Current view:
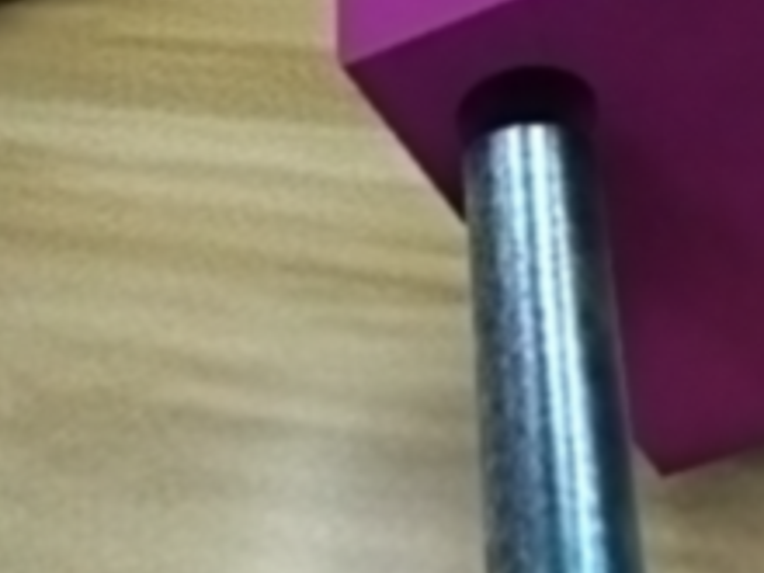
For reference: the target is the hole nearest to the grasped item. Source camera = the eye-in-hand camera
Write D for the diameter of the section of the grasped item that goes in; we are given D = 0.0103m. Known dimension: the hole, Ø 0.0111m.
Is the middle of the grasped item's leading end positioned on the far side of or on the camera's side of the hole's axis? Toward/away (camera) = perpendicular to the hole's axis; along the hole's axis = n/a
Far side
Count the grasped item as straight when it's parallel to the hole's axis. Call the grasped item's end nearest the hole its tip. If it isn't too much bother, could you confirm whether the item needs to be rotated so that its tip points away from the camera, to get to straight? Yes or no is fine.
Yes
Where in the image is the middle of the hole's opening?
(527, 116)
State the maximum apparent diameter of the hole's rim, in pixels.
145
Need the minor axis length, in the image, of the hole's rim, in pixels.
98
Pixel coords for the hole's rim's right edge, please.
(599, 105)
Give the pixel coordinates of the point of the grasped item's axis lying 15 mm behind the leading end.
(546, 345)
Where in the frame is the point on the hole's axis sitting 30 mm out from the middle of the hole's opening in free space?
(586, 494)
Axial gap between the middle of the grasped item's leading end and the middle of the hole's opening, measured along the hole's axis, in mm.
1.4 mm
